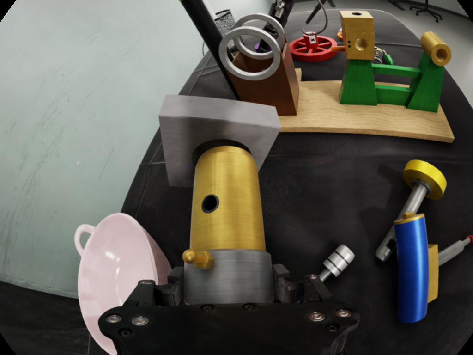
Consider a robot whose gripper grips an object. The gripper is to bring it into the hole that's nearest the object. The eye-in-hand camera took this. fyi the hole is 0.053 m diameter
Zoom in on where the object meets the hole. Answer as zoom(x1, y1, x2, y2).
zoom(40, 65, 330, 355)
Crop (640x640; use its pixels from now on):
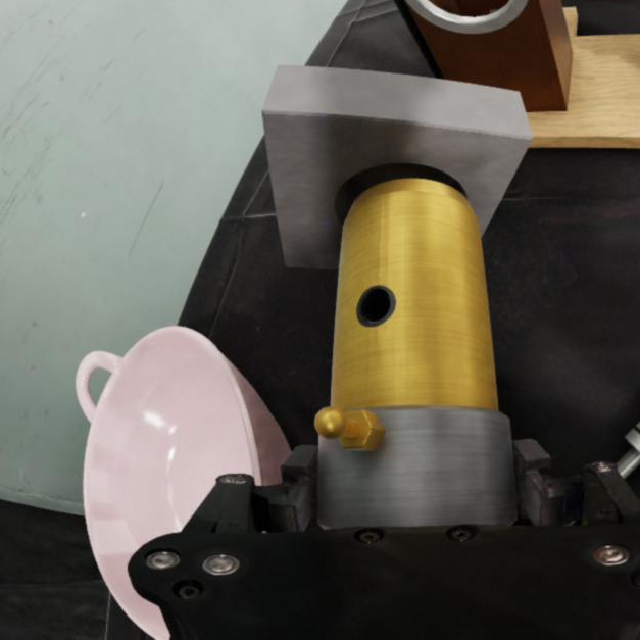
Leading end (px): (411, 218)
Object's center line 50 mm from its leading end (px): (412, 346)
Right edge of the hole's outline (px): (468, 207)
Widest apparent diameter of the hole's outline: 134 px
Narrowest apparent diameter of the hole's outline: 81 px
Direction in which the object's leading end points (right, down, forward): [-0.04, -0.84, 0.54]
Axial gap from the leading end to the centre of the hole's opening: 9 mm
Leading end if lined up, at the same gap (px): (401, 226)
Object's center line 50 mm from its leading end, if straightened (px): (414, 347)
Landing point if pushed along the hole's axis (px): (410, 200)

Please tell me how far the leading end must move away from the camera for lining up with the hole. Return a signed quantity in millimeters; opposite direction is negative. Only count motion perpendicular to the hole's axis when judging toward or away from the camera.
5

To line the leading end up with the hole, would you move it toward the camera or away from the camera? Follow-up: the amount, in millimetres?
Away, 5 mm

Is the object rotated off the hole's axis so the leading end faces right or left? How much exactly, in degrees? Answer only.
Right, 1 deg

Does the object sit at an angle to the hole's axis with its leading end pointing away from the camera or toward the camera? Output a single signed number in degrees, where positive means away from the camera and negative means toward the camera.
1

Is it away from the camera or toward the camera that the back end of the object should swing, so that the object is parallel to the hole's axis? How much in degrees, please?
Away, 1 deg
